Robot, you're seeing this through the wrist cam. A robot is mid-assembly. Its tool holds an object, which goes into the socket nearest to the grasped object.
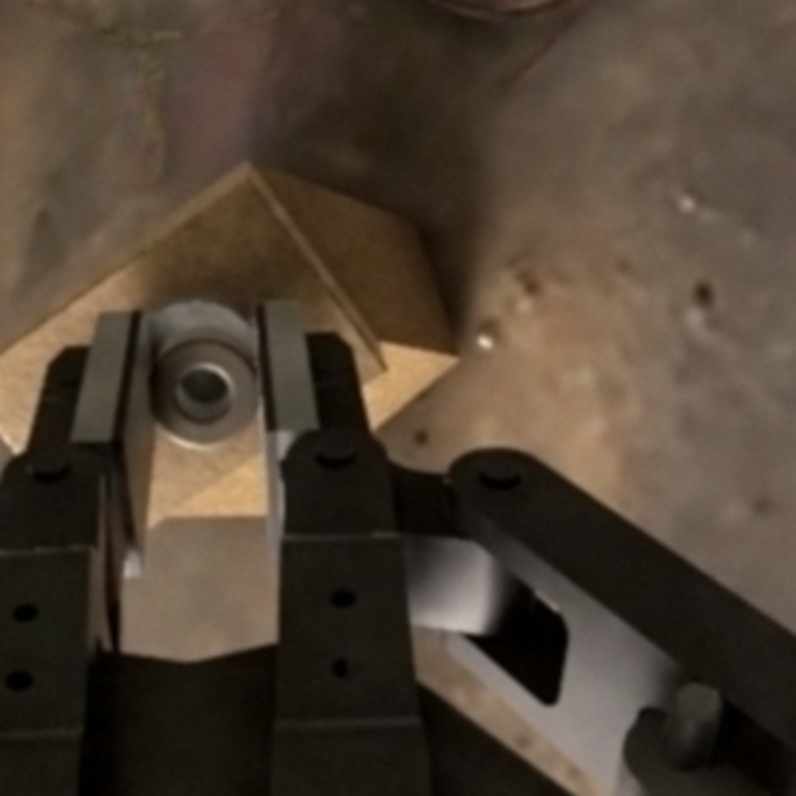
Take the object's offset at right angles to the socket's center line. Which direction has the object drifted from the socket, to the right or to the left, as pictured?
It has drifted to the right.

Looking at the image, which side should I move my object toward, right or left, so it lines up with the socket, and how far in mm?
Left, 1.6 mm

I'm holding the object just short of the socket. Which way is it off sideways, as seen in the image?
Right.

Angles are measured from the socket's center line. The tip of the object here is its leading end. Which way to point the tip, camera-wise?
Toward the camera.
